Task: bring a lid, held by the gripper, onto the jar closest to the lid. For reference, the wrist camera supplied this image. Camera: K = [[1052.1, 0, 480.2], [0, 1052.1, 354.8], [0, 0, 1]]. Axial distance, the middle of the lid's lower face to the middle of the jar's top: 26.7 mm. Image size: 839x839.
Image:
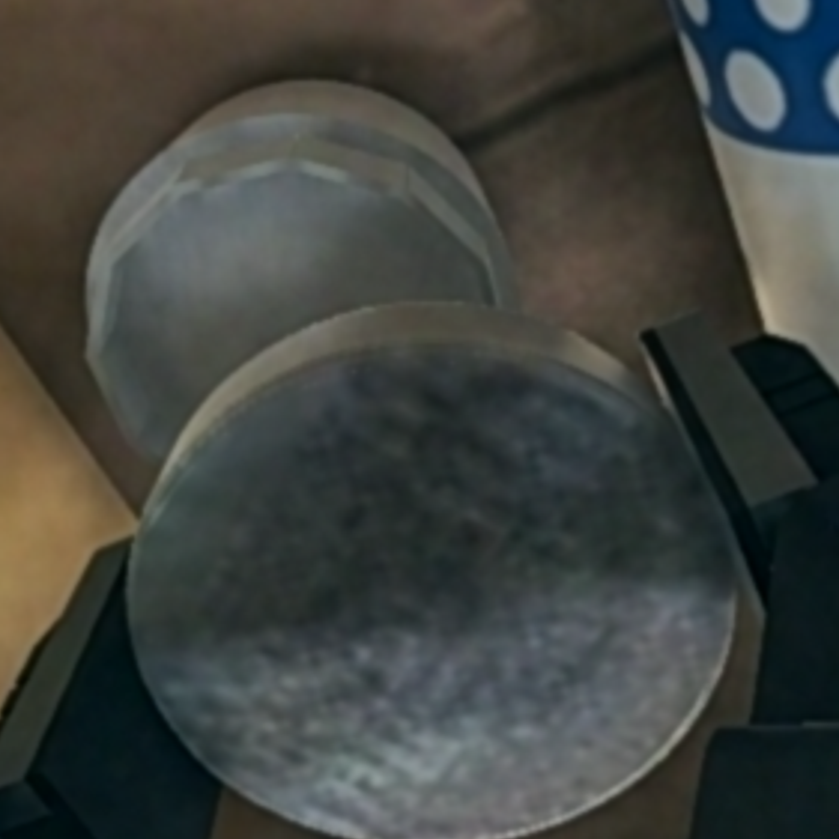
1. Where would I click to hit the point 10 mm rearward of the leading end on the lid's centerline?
(435, 617)
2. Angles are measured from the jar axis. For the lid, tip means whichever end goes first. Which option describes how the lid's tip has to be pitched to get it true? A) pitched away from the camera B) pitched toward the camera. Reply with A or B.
B
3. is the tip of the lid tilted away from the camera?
yes
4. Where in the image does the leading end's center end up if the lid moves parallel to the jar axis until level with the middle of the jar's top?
(432, 414)
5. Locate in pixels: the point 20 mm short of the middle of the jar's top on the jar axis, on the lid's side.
(282, 456)
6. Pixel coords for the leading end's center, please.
(435, 557)
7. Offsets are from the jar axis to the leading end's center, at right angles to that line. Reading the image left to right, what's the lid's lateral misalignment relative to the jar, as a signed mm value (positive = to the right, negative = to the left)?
+16.4 mm
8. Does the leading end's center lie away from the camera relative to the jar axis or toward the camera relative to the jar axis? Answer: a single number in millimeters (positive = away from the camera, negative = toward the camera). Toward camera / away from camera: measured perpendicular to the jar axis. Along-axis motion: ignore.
6.5
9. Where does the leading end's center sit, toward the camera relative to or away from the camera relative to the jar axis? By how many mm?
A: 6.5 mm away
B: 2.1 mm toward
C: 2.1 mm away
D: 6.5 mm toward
A
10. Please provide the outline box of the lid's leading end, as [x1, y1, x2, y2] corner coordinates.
[156, 297, 709, 768]
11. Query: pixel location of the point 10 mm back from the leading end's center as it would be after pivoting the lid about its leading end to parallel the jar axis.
(436, 627)
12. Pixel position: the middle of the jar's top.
(300, 359)
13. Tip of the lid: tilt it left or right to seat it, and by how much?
Left by 2°
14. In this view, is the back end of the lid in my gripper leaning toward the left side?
Yes
